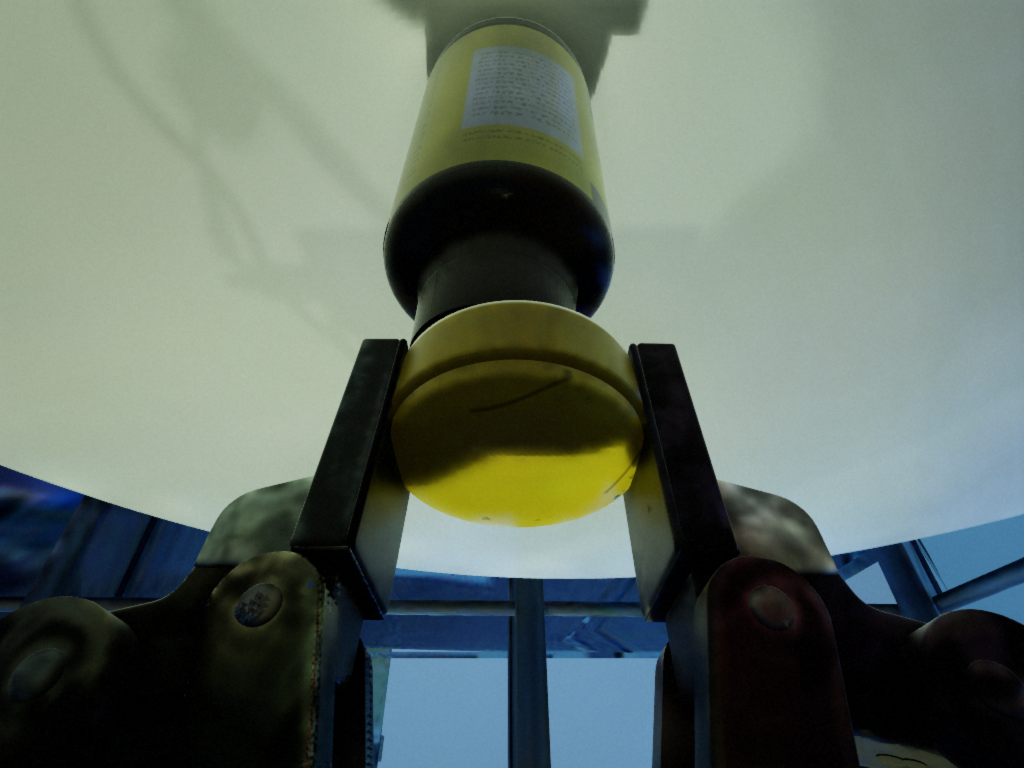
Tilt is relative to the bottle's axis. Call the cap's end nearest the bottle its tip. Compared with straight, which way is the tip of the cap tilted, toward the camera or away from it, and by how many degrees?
Away from the camera, 7°
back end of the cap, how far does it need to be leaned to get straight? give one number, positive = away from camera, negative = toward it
+7°
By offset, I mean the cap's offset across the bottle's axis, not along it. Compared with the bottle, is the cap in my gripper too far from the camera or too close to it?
It's too close to the camera.
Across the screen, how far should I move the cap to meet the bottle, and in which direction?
4.2 mm to the left
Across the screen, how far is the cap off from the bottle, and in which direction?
4.2 mm to the right
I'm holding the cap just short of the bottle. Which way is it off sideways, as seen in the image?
Right.
